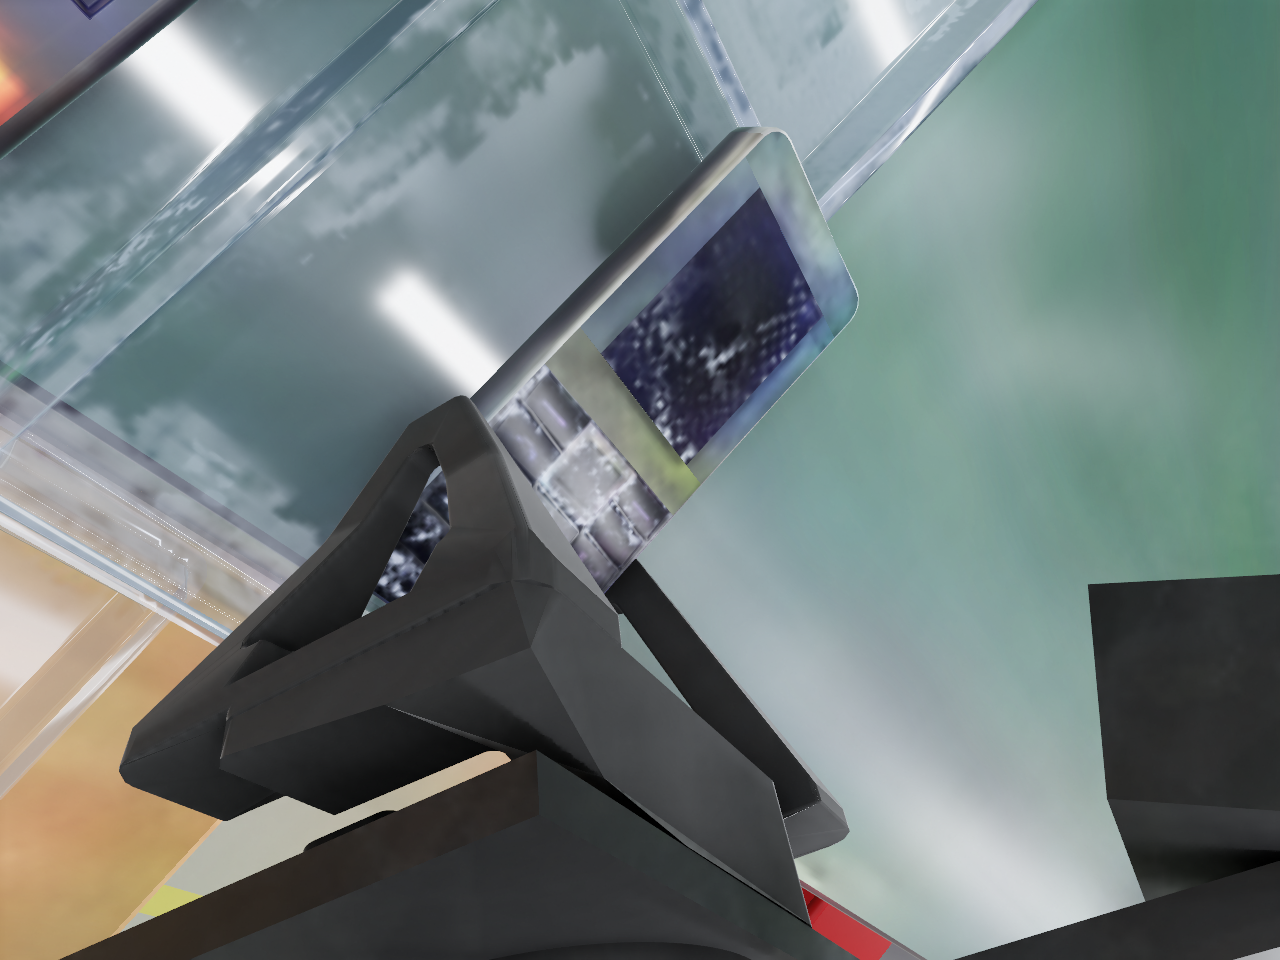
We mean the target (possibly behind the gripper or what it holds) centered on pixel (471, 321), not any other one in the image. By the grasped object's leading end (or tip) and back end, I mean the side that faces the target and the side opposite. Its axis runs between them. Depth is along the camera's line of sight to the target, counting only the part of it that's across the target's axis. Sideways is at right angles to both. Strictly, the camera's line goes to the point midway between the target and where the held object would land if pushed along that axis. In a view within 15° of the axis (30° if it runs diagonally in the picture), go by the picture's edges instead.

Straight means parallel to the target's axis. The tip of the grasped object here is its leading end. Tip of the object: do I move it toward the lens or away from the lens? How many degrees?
Away from the lens, 2°

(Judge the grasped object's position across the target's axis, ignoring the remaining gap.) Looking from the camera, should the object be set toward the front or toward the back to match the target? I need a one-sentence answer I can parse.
It should be set toward the front.

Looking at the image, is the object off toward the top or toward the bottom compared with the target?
It's off toward the bottom of the image.

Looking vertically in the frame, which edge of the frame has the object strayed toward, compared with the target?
The bottom edge
